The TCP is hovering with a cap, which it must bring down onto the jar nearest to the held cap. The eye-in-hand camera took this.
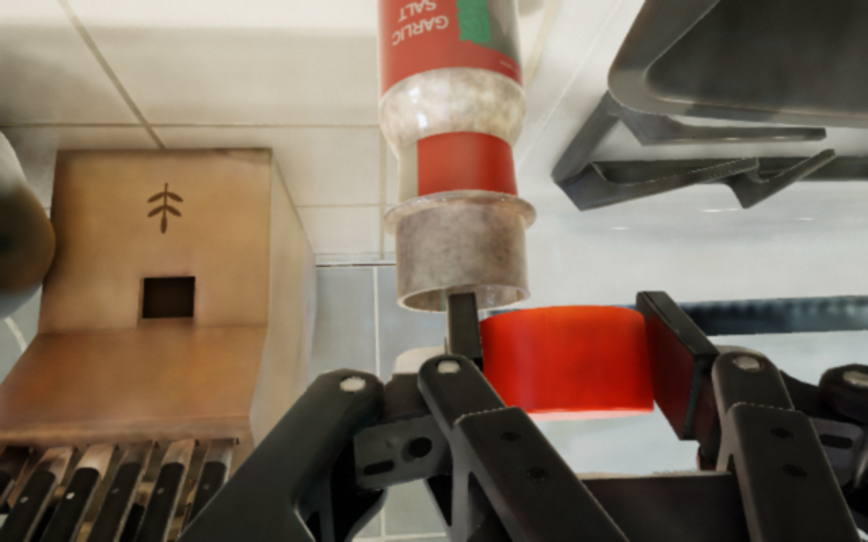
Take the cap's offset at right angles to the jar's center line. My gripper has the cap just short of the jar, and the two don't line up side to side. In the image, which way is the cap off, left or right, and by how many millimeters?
Right, 24.4 mm

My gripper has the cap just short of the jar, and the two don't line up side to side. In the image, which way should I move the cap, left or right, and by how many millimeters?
Left, 24.4 mm

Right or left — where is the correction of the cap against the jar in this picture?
Left

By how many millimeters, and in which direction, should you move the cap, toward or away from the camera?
11.3 mm away from the camera

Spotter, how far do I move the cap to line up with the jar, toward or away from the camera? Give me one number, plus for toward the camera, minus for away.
-11.3 mm

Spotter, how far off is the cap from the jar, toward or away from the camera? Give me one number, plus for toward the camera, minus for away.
+11.3 mm

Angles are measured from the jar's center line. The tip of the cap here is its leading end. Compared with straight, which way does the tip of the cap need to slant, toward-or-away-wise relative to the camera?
Toward the camera

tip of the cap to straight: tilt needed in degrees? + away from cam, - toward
-2°
